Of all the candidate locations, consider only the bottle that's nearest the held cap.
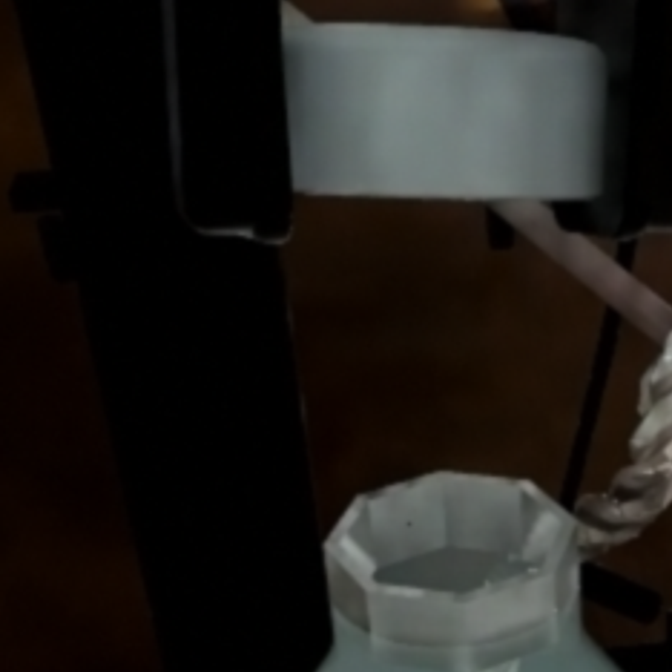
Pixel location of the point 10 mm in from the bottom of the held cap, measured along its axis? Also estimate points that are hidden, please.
(427, 64)
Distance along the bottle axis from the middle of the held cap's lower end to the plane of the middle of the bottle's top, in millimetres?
33.3 mm
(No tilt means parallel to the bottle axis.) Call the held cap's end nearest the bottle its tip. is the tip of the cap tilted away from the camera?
no
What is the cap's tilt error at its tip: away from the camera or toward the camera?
The tip is off by 17° toward the camera.
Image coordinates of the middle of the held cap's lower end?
(427, 192)
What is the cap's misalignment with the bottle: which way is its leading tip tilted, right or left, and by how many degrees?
Left, 4 degrees
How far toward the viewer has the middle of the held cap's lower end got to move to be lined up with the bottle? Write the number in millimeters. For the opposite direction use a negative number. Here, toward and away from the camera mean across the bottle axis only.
-0.3
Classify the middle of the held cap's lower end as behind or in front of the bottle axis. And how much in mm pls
in front, 0.3 mm
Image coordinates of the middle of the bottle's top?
(451, 531)
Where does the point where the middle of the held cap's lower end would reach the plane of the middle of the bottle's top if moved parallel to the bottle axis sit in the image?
(454, 533)
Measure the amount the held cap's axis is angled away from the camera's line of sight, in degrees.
88°
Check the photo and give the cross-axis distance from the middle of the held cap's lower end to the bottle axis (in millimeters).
0.5 mm
